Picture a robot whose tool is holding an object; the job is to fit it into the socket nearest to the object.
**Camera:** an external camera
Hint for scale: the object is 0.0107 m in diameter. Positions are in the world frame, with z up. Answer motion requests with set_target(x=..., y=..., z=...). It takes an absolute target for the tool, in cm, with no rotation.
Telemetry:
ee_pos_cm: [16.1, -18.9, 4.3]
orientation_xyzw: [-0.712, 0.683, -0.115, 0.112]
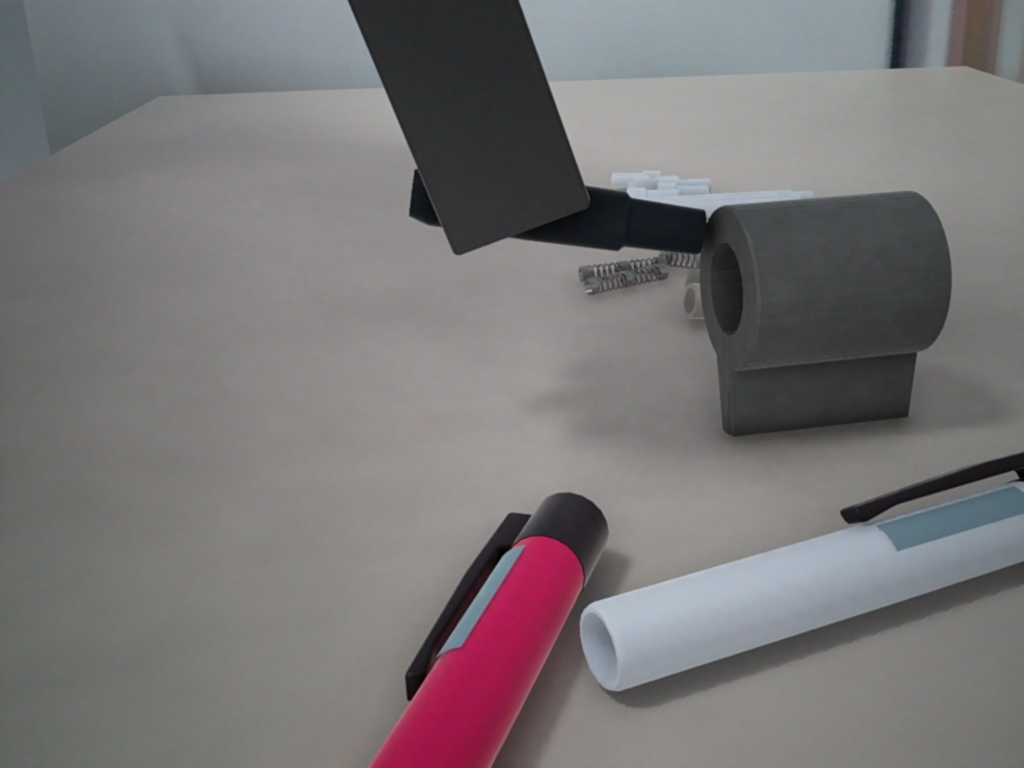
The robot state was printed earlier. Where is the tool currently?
[16.1, -18.9, 4.3]
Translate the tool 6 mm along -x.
set_target(x=15.5, y=-18.9, z=4.3)
